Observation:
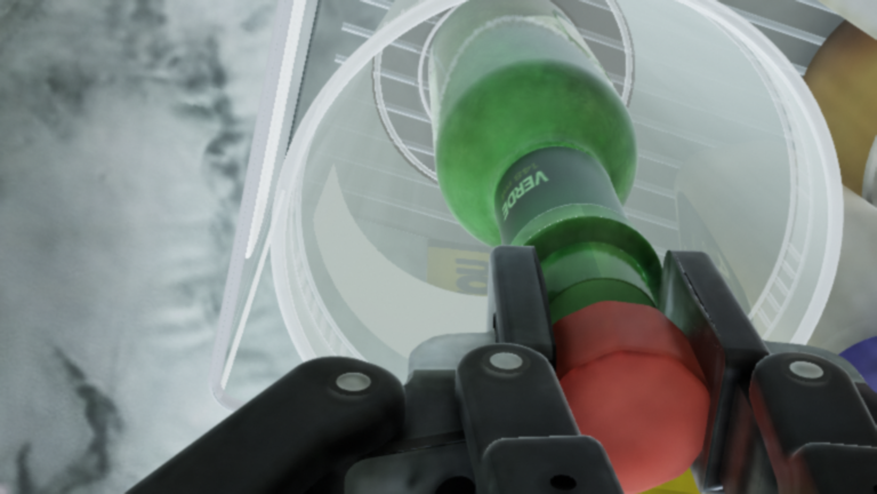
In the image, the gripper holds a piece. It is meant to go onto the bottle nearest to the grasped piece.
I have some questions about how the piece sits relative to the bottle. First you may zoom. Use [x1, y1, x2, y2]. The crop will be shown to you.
[460, 224, 730, 494]
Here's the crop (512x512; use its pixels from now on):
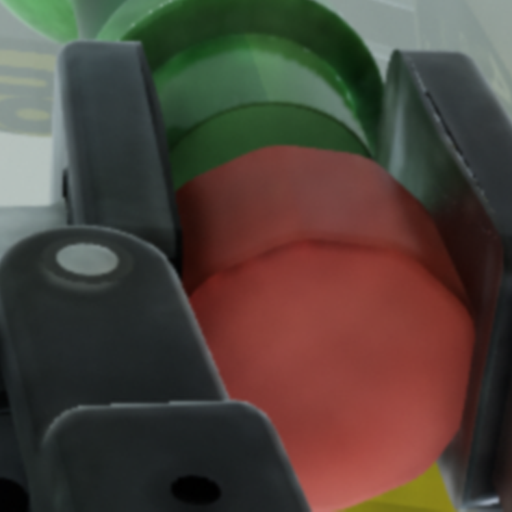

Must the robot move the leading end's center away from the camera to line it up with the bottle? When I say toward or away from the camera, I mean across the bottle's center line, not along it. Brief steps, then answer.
Leading end at (286, 278), bottle at (263, 210)
Gap along the axis ≈ 14.2 mm
Pushed straight on, it lands at (256, 190)
Its miss has a component of 21.3 px towards the camera
Scale that way ≈ 10.27 px/mm
Offset = 21.3 / 10.27 = 2.1 mm
=> yes
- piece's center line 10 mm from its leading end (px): (308, 348)
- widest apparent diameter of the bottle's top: 242 px
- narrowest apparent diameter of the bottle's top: 206 px
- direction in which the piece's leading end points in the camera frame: [-0.01, -0.40, 0.92]
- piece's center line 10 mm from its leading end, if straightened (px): (310, 350)
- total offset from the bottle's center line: 2.1 mm
